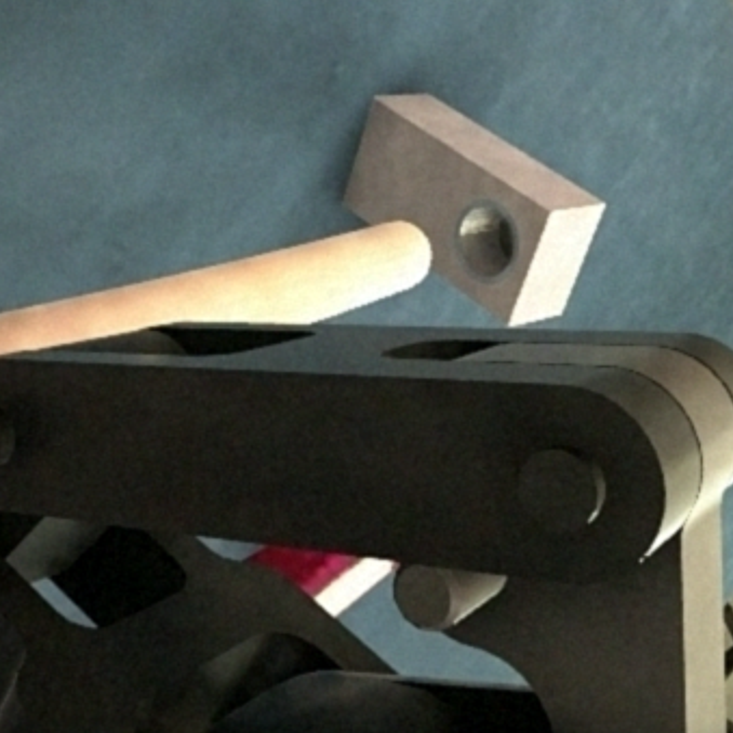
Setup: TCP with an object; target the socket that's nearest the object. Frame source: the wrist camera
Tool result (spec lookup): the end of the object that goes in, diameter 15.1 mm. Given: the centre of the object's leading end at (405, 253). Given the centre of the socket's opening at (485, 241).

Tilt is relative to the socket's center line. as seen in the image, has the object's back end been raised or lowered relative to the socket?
it's been lowered.
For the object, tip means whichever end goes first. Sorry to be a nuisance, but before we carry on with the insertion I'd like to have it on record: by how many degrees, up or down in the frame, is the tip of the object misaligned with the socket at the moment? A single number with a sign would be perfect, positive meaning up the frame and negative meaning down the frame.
+2.5°
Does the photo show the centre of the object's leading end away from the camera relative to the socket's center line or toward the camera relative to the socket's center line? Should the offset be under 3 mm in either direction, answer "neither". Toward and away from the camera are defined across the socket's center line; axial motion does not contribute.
Toward
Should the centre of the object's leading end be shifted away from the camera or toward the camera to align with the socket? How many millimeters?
Away, 4.5 mm
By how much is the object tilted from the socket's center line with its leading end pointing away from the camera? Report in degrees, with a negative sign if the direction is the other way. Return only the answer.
+16.5
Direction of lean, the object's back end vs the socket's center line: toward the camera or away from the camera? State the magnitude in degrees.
Toward, 16.5 degrees
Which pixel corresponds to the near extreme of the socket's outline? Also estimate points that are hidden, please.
(513, 237)
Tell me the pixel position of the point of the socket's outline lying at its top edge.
(480, 206)
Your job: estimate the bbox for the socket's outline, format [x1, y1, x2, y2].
[459, 206, 513, 277]
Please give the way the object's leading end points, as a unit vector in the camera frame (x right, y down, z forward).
[0.47, -0.13, 0.87]
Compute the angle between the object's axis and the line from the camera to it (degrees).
28.0 degrees
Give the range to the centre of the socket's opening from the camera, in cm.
30.6 cm
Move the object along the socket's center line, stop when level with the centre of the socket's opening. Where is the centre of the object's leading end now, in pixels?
(499, 237)
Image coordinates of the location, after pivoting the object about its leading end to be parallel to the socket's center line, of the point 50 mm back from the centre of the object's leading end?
(223, 282)
